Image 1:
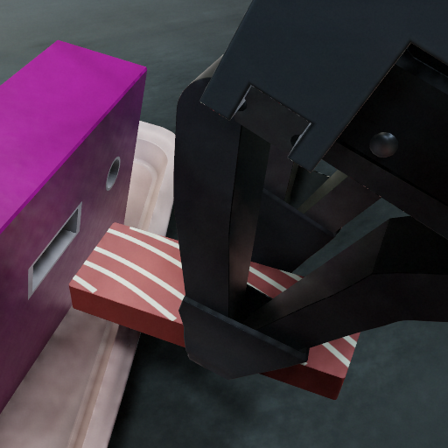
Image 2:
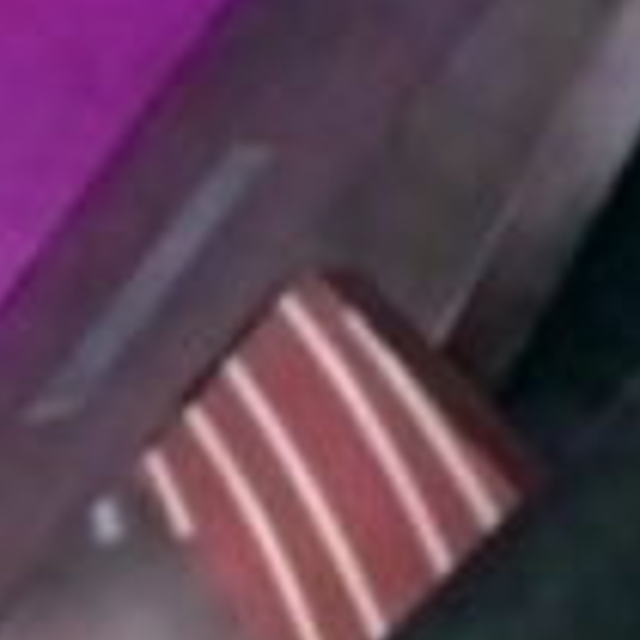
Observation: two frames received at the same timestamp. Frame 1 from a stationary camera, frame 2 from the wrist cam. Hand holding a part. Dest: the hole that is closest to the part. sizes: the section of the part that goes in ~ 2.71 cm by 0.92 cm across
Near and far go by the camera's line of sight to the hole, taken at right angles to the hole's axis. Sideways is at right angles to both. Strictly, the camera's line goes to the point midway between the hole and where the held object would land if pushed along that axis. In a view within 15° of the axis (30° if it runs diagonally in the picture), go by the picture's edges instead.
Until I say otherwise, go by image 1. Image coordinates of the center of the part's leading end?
[92, 263]
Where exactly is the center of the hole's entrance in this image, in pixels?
[56, 248]
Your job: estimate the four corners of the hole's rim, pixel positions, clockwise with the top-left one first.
[78, 207], [76, 233], [32, 292], [32, 265]
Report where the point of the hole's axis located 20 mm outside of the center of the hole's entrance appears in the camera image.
[121, 272]
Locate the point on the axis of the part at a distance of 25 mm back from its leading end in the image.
[174, 289]
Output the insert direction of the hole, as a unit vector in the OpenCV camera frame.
[-0.92, -0.34, 0.17]
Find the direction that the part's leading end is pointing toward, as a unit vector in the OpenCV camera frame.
[-0.90, -0.29, 0.33]
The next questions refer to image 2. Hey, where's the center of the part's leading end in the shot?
[241, 368]
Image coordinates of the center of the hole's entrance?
[149, 285]
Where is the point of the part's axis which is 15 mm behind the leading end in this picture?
[348, 491]
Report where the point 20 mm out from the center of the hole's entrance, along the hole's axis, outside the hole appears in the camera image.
[311, 431]
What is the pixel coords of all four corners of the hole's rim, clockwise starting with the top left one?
[219, 167], [258, 167], [86, 391], [39, 403]
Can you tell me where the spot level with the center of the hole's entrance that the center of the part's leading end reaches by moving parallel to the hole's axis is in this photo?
[150, 286]
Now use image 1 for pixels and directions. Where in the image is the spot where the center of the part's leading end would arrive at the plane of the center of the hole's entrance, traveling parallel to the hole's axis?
[55, 249]
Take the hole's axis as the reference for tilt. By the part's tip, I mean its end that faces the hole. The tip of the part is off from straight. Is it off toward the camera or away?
away
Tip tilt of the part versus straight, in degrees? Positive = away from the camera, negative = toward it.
+9.2°
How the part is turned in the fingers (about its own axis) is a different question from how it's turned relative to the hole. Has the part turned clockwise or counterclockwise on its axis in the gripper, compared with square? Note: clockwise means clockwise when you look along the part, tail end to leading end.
counterclockwise
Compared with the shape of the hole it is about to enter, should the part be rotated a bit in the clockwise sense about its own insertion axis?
Yes
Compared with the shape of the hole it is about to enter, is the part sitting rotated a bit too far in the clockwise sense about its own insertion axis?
No
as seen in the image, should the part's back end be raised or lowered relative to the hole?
it should be lowered.
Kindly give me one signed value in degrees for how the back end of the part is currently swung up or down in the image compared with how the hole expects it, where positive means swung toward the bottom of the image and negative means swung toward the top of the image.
-2.4°
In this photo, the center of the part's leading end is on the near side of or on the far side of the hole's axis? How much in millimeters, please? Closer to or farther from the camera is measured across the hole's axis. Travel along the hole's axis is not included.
far side, 0.2 mm
